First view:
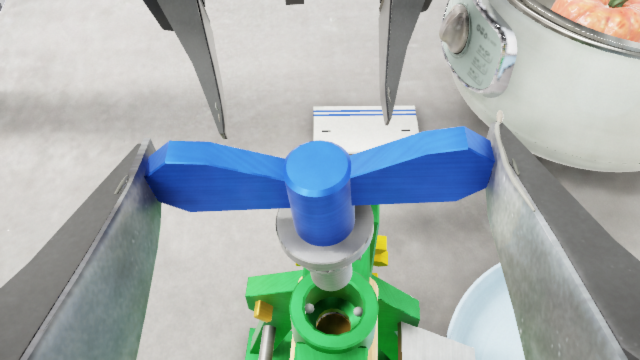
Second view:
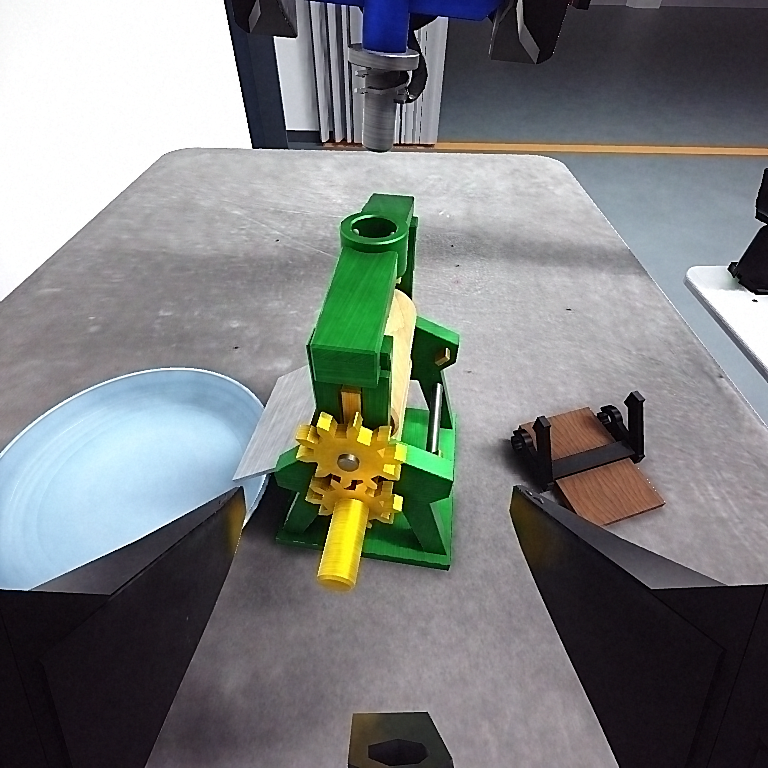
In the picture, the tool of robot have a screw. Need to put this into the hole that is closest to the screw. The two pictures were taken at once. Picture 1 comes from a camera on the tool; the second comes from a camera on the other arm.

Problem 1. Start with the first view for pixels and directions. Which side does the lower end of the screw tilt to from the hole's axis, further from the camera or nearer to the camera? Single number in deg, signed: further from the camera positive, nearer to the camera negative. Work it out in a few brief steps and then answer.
Lower end at (331, 273)
50 mm back along its center line: (317, 171)
If it were straight, that would be at (334, 166)
The difference has a component of 5.4 px nearer to the camera
At about 3.67 px/mm, that's 5.4 / 3.67 = 1.5 mm
Its upper end leans asin(1.5 / 50) = 2° that way, so its lower end points further from the camera
Answer: 2
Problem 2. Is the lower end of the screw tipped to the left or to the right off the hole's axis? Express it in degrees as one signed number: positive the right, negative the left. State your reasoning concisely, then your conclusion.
Lower end at (331, 273)
50 mm back along its center line: (317, 171)
If it were straight, that would be at (334, 166)
The difference has a component of 16.0 px to the left
At about 4.66 px/mm, that's 16.0 / 4.66 = 3.4 mm
Its upper end leans asin(3.4 / 50) = 4° that way, so its lower end points to the right
Answer: 4
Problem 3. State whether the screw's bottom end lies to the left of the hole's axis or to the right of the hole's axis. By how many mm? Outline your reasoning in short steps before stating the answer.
Lower end at (331, 273), hole at (333, 305)
Gap along the axis ≈ 29.4 mm
Pushed straight in, it lands at (330, 315)
Its miss has a component of 2.6 px to the left
Scale that way ≈ 3.0 px/mm
Offset = 2.6 / 3.0 = 0.9 mm
Answer: 0.9 mm left
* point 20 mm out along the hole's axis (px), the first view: (334, 277)
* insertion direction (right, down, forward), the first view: [0.01, 0.60, 0.80]
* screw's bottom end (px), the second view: (377, 148)
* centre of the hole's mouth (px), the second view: (374, 226)
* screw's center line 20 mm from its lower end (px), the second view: (381, 86)
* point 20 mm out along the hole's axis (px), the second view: (374, 177)
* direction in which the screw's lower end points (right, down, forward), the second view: [-0.09, 0.70, 0.71]
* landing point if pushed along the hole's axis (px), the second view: (377, 222)
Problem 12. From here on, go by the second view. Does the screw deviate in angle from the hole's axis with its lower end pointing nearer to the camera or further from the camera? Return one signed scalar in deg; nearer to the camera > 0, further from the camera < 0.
1
